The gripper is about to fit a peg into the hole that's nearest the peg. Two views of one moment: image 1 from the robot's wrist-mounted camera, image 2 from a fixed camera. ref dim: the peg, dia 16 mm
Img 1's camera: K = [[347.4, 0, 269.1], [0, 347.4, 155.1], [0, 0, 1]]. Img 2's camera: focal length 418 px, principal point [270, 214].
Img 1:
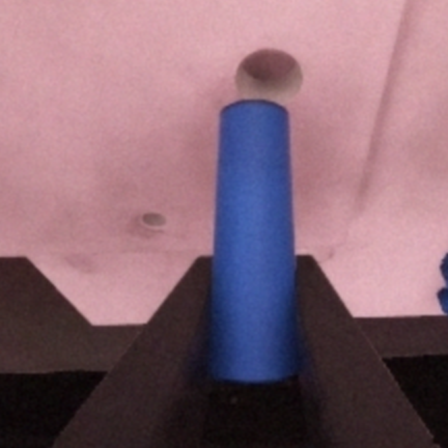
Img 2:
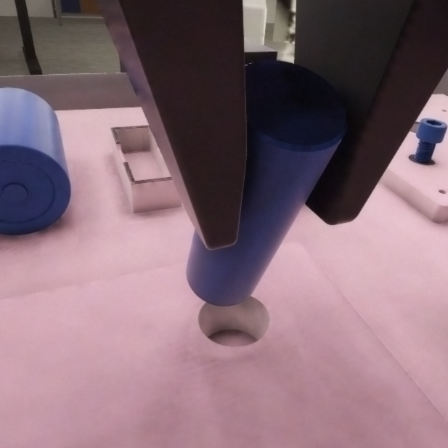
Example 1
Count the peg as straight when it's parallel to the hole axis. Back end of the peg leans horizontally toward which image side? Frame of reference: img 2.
Right

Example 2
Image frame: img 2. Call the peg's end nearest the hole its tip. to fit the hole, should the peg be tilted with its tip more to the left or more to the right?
right

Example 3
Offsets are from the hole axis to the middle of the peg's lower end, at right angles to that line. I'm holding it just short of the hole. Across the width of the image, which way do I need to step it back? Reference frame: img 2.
To the right.

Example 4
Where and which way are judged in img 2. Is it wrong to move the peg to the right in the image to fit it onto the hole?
No

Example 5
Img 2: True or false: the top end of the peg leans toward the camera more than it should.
True

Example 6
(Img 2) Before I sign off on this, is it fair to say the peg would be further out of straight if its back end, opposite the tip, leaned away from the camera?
No

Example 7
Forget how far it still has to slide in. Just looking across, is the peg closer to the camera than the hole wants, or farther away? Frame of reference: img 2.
closer

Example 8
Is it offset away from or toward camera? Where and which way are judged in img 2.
Toward
